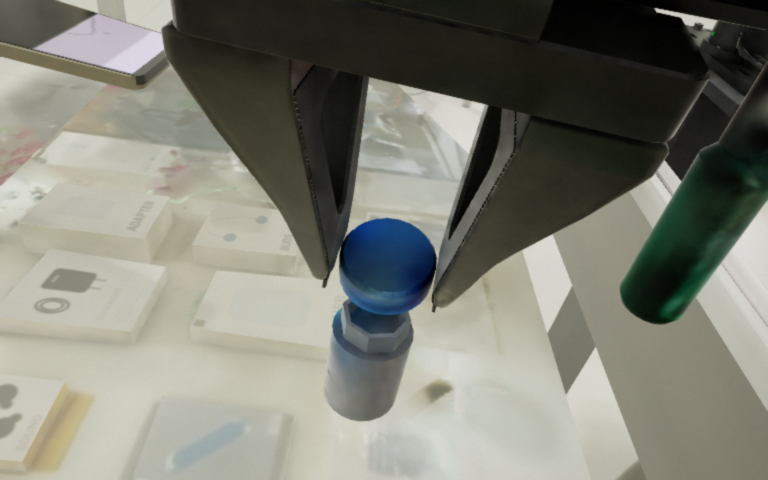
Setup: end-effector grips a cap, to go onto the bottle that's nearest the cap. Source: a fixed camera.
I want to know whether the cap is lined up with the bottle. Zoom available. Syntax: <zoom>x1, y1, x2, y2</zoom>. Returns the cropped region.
<zoom>300, 200, 490, 390</zoom>
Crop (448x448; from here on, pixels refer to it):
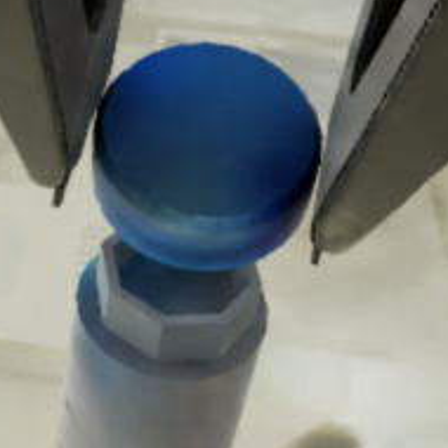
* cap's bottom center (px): (202, 174)
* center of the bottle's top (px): (181, 263)
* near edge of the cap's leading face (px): (182, 269)
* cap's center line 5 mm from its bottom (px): (206, 150)
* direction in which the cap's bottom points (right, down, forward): [-0.08, 0.60, 0.80]
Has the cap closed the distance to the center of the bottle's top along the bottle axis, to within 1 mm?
no
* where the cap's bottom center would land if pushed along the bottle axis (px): (182, 263)
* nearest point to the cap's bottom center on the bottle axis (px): (200, 174)
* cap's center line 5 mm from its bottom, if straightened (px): (209, 142)
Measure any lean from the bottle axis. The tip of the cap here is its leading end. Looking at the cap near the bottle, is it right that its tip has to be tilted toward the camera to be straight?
Yes
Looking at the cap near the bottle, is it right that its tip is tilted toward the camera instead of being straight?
No
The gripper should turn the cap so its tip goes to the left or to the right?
So the tip goes to the left.
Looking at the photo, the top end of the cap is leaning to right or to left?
left
